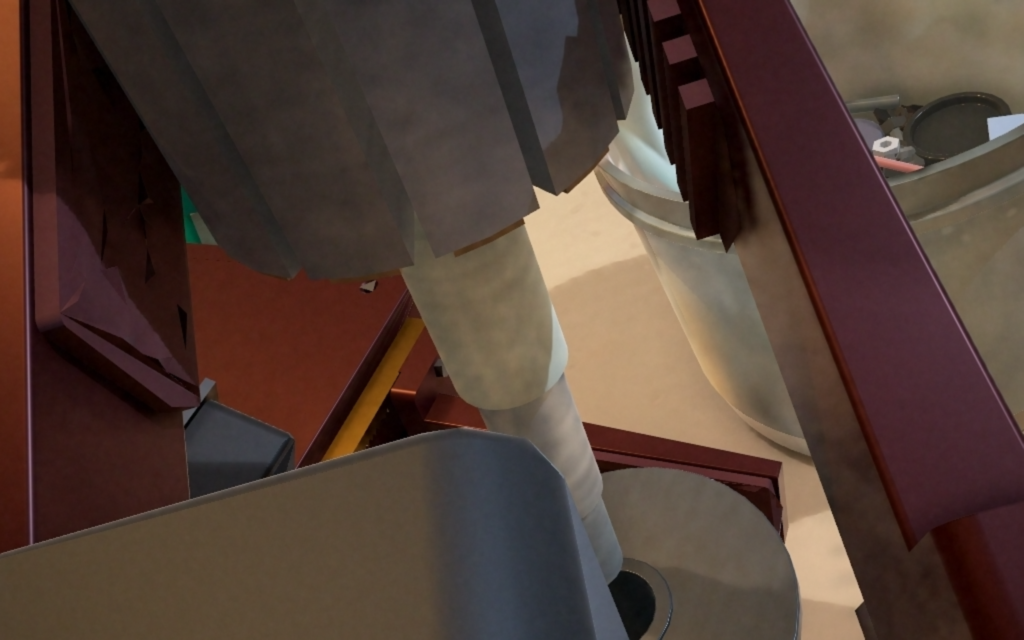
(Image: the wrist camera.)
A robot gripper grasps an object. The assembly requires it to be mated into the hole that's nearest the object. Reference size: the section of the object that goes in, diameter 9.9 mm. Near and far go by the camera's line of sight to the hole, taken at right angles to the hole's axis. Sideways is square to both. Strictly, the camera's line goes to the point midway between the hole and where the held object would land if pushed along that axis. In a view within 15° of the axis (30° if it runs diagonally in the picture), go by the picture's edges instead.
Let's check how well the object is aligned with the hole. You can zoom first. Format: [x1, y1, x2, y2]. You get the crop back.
[450, 400, 690, 640]
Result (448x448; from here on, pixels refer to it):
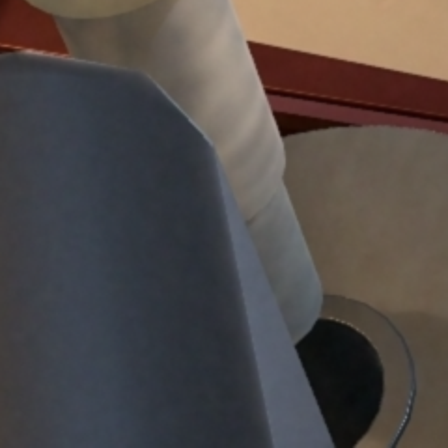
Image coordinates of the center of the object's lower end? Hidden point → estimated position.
(265,309)
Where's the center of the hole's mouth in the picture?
(299,393)
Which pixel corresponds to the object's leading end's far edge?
(241,266)
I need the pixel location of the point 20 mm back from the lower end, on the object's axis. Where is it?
(205,161)
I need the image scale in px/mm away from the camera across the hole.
10.4
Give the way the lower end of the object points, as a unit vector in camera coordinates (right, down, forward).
[0.28, 0.72, 0.64]
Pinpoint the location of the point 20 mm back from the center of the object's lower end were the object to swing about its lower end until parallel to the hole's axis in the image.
(179,161)
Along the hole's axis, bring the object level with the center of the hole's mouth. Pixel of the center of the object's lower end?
(275,326)
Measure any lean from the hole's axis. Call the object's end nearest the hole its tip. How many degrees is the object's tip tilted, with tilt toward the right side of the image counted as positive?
-5°
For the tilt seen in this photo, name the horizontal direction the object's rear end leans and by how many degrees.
Right, 5°
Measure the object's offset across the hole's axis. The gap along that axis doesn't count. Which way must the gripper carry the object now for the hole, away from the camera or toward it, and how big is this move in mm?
Toward the camera, 6.9 mm.
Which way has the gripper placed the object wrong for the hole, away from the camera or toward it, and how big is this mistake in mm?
Away from the camera, 6.9 mm.
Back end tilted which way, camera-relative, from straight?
Toward the camera.
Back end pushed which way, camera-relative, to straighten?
Away from the camera.
